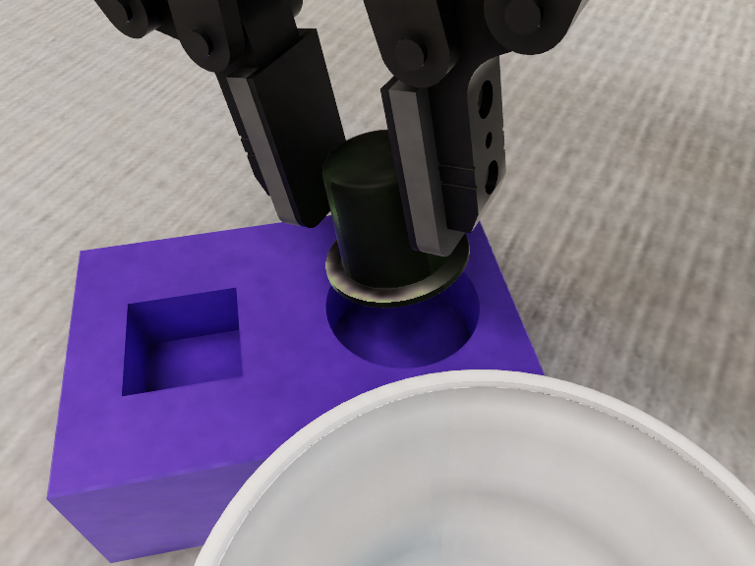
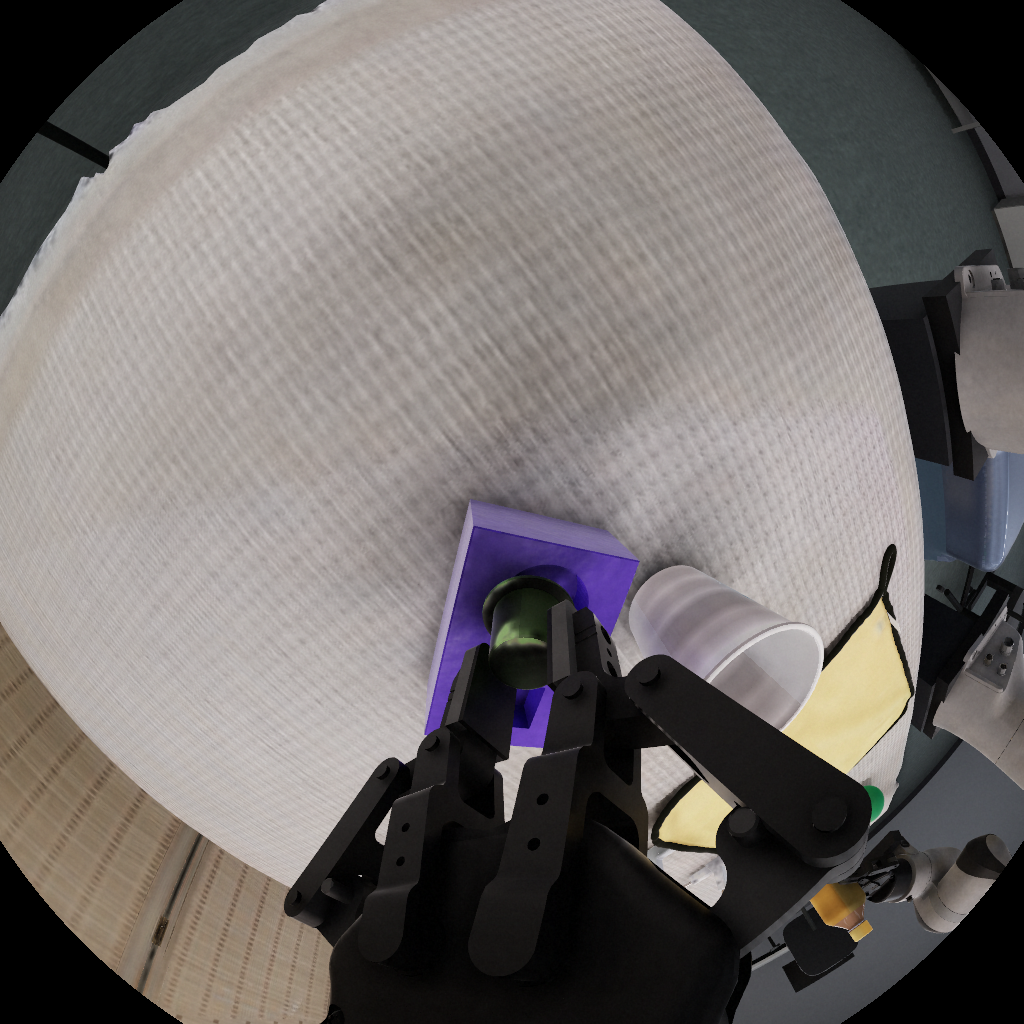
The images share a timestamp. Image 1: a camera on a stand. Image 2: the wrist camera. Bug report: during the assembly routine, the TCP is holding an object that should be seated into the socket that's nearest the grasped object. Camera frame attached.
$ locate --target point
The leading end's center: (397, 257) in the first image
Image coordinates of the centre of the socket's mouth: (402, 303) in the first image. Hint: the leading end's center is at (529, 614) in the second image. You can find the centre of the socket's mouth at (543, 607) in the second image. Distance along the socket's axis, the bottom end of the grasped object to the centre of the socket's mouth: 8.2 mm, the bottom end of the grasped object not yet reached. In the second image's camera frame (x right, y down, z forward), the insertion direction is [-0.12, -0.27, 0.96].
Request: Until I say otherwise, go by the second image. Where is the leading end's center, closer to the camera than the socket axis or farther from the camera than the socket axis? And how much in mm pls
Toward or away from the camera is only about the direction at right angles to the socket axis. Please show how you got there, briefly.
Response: The second image: leading end at (529, 614), socket at (543, 607)
The first image: leading end at (397, 257), socket at (402, 303)
Let g be the gap along the axis, d the offset away from the second image's camera, and s the offset to the right in the second image
s ≈ -6.0 mm
In the second image it looks 0.3 mm out along the axis: 0.51 g + 0.86 d + 0.03 s = 0.3
In the first image it looks 10.8 mm out along the axis: 0.62 g - 0.58 d - 0.53 s = 10.8
Solving: g = 8.2 mm, d = -4.3 mm
Answer: 4.3 mm closer
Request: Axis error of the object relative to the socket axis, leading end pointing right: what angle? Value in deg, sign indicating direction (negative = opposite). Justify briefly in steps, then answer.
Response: Leading end at (529, 614)
20 mm back along its center line: (526, 649)
If it were straight, that would be at (538, 644)
The difference has a component of 13.2 px left
At about 3.05 px/mm, that's 13.2 / 3.05 = 4.3 mm
Its tail end leans asin(4.3 / 20) = 12° that way, so its leading end points right
Answer: 12
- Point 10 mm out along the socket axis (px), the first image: (403, 276)
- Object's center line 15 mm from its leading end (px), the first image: (386, 207)
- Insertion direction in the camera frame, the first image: [0.01, 0.65, 0.76]
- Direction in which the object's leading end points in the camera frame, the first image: [0.18, 0.73, 0.66]
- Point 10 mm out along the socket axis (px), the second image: (548, 620)
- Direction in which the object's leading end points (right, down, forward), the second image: [0.07, -0.36, 0.93]
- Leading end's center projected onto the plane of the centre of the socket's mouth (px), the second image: (525, 604)
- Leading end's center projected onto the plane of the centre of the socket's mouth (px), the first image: (397, 280)
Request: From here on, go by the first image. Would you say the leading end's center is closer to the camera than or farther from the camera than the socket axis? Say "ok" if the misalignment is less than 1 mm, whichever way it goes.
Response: Farther
